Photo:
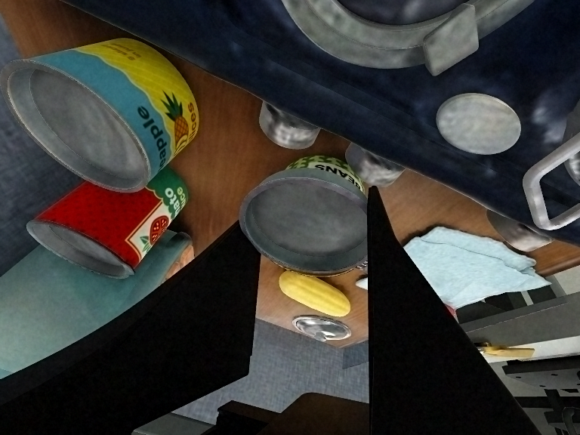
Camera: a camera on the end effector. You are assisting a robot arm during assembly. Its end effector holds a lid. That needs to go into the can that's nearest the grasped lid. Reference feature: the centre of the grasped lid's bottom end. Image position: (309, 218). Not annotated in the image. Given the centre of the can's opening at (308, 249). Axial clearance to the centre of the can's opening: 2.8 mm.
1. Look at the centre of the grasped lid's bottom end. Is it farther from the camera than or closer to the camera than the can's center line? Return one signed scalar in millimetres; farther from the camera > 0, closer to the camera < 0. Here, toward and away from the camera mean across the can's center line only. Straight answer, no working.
-29.2
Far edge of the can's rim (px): (302, 274)
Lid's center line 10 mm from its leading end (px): (305, 234)
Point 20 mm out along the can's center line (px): (302, 279)
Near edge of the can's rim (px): (315, 214)
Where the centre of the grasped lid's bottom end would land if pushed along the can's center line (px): (310, 214)
